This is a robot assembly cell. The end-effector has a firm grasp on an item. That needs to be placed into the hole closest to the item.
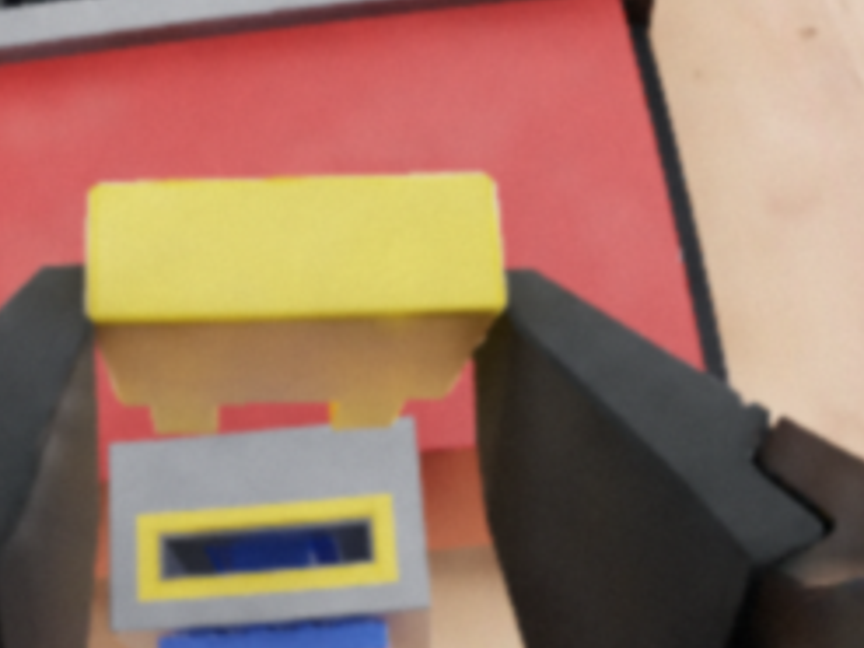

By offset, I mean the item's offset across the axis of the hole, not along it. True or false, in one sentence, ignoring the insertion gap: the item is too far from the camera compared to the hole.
True, it is too far from the camera.
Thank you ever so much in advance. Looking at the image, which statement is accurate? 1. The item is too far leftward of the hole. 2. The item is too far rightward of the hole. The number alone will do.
2
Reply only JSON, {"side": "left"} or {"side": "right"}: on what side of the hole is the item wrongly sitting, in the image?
{"side": "right"}
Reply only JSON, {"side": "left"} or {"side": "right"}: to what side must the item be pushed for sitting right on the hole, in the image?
{"side": "left"}
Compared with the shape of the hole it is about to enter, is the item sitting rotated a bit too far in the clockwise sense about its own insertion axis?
Yes
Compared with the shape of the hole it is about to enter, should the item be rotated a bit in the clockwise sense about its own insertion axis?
No
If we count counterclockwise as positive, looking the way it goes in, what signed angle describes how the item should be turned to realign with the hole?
1.7°
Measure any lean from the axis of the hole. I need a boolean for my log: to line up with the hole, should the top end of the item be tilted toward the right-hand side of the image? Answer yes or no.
no
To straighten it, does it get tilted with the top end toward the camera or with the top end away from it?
Top away
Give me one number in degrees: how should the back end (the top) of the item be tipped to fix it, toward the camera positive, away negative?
-11.2°
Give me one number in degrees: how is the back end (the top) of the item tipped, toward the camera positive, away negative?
+11.2°
